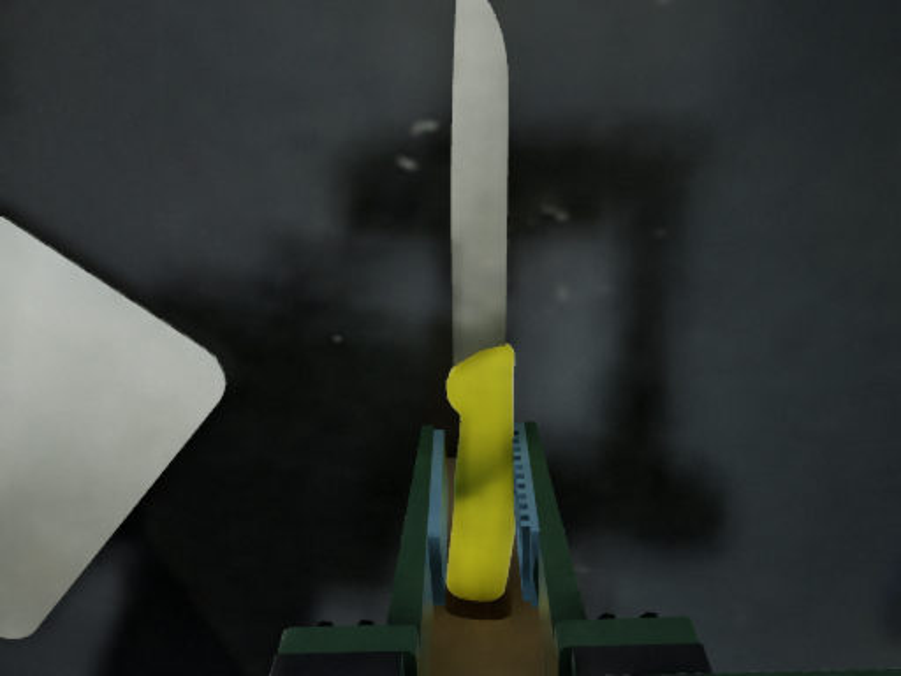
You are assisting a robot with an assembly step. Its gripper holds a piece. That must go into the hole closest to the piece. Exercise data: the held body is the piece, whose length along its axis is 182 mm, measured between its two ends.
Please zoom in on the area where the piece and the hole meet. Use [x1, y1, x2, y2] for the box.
[360, 360, 660, 660]
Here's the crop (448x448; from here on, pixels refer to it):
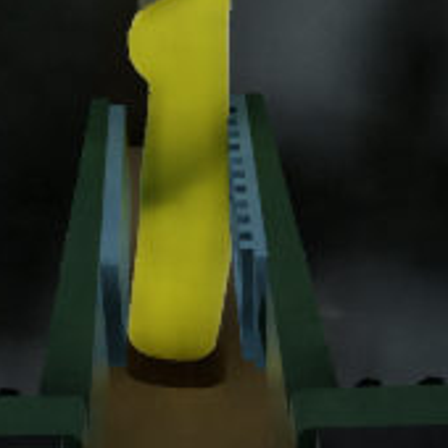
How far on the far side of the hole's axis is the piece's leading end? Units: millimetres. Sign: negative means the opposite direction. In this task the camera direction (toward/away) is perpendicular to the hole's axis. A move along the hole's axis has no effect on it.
1.6
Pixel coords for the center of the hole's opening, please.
x=176, y=361
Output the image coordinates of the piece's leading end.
x=174, y=352
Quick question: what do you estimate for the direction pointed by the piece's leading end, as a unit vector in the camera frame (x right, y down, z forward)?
[-0.01, 0.88, 0.47]
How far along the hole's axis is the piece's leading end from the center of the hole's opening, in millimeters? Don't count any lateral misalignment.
1.0 mm
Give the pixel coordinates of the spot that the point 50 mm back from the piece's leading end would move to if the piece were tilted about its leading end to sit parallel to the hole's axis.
x=182, y=174
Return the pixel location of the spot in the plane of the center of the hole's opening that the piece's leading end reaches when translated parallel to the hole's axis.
x=174, y=355
